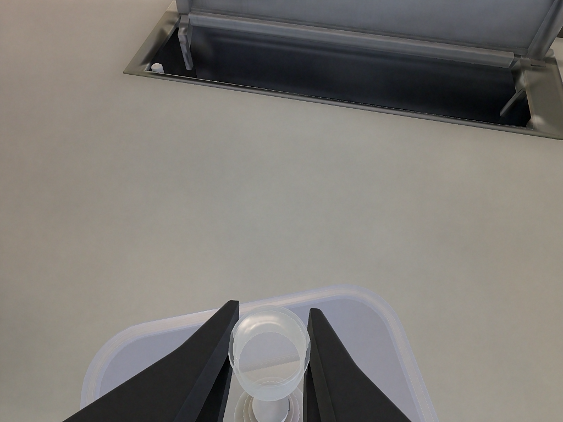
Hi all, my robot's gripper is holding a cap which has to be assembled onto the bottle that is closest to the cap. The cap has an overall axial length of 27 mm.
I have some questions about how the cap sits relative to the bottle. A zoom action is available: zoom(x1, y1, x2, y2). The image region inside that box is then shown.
zoom(180, 252, 350, 422)
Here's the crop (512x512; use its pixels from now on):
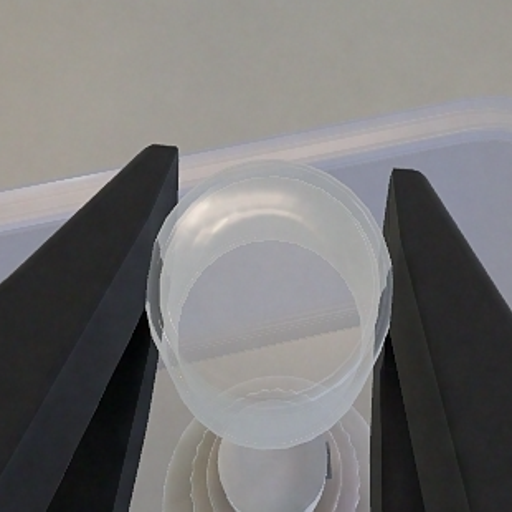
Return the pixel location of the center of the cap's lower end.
[269, 335]
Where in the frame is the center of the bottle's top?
[272, 458]
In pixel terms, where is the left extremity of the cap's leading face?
[166, 334]
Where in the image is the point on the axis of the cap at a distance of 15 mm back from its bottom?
[270, 306]
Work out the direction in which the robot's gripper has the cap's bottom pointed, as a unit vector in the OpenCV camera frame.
[-0.03, 0.52, 0.85]
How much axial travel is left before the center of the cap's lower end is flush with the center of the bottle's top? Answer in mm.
Hard to tell when looking along the axis: about 17 to 34 mm. A look from the side would help.
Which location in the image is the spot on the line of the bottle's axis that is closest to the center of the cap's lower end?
[267, 417]
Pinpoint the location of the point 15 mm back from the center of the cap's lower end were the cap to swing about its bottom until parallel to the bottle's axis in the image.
[266, 299]
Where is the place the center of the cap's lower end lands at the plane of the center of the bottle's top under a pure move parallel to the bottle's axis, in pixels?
[274, 389]
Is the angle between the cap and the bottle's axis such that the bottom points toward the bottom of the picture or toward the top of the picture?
up
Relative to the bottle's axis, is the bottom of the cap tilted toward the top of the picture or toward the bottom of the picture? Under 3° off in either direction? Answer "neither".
neither
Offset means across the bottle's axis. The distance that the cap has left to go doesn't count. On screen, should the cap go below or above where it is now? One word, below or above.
below
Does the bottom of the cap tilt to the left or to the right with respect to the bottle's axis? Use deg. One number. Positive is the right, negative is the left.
-1
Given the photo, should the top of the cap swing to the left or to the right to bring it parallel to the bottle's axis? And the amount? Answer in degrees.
1° left
